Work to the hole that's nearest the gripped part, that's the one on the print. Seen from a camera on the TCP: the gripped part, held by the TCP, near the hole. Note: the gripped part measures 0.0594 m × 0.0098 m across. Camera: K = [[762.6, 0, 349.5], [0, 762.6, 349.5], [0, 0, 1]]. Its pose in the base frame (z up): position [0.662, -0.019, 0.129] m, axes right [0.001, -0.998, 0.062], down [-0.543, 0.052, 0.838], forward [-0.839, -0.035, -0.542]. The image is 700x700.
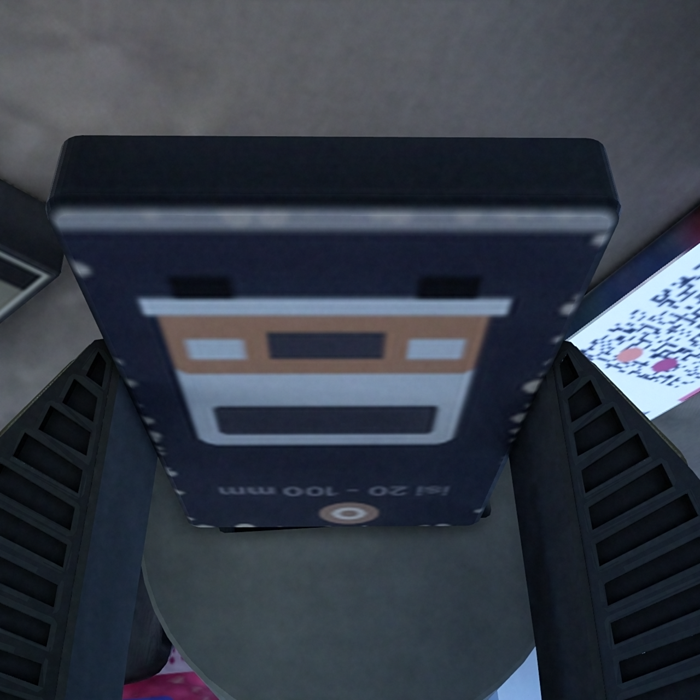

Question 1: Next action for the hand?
Turn the gripped part 3° counterclockwise, as seen from its rear end. Shift the gripped part 4.3 mm right and 6.3 mm away from the camera. Then slide it straight in.
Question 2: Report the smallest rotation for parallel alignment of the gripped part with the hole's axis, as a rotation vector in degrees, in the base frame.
[0, 1, 1]
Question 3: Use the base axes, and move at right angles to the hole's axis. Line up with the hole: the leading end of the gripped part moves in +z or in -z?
-z
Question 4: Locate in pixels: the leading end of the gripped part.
x=334, y=506
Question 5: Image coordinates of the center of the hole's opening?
x=354, y=500
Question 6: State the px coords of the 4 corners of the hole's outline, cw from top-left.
x=219, y=484, x=484, y=469, x=492, y=517, x=217, y=533
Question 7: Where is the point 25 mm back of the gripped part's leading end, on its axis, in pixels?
x=334, y=455
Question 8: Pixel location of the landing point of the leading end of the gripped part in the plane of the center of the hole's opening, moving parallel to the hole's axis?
x=335, y=527
